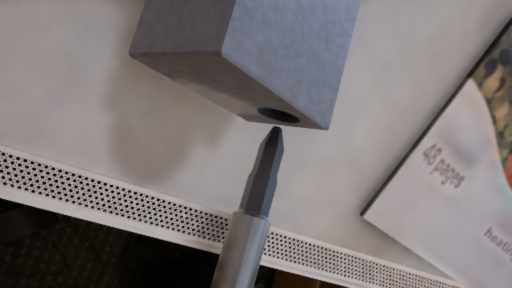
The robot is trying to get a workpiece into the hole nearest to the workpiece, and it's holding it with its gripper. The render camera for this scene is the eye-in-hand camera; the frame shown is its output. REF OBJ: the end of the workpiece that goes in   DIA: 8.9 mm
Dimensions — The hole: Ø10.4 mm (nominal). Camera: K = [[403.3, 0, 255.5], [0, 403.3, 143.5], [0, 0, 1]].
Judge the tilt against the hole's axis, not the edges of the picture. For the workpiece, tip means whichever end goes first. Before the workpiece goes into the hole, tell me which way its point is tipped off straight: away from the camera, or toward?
Away
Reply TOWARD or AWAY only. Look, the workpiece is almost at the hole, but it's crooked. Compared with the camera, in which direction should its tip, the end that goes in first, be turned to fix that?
TOWARD
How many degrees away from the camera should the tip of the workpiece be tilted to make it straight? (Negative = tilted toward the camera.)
-5°
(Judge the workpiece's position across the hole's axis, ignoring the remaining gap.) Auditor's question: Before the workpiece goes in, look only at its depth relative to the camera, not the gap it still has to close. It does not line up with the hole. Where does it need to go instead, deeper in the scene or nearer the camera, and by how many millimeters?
Nearer the camera, 1.9 mm
